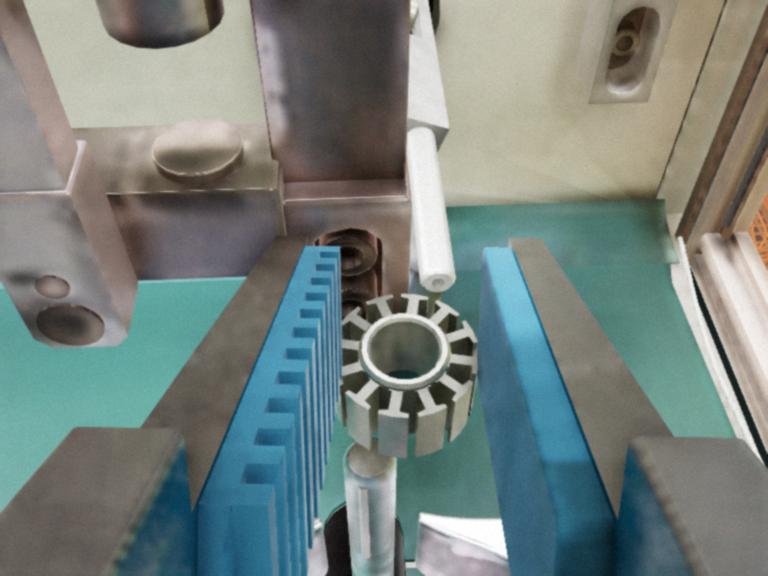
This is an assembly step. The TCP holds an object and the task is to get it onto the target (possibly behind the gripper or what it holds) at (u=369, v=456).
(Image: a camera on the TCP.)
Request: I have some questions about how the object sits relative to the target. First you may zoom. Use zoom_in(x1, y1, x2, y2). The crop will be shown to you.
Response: zoom_in(270, 320, 520, 570)
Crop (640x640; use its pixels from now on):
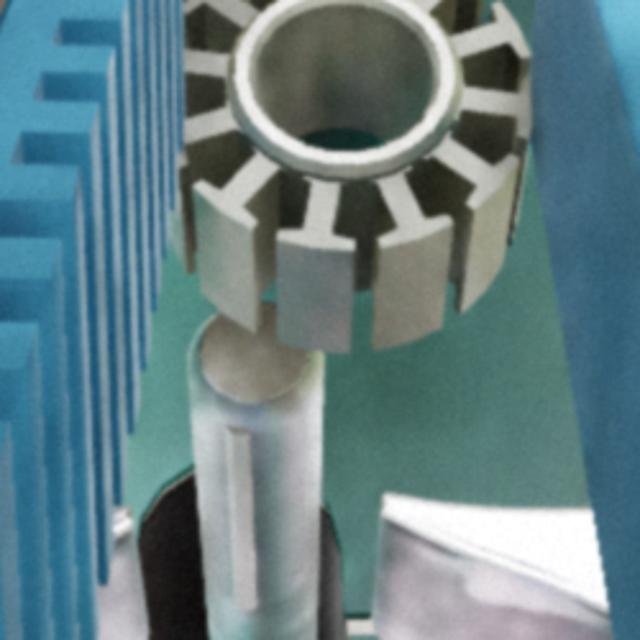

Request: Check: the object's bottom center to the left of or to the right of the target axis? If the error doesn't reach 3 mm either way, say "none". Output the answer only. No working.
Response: Right

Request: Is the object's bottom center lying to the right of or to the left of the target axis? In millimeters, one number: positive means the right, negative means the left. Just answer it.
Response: +4.4

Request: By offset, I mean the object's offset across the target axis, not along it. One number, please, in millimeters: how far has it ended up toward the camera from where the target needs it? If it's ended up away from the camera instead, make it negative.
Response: -2.1 mm

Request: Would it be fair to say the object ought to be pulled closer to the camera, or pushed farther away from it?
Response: pulled

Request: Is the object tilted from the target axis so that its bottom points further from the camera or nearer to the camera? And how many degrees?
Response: Further, 1 degree
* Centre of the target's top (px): [255, 350]
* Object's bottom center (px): [340, 201]
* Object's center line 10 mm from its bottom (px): [344, 88]
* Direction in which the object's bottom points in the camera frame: [0.00, 0.63, 0.78]
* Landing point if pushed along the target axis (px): [336, 316]
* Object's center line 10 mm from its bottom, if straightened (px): [344, 83]
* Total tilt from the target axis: 1 degree
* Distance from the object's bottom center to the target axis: 4.8 mm
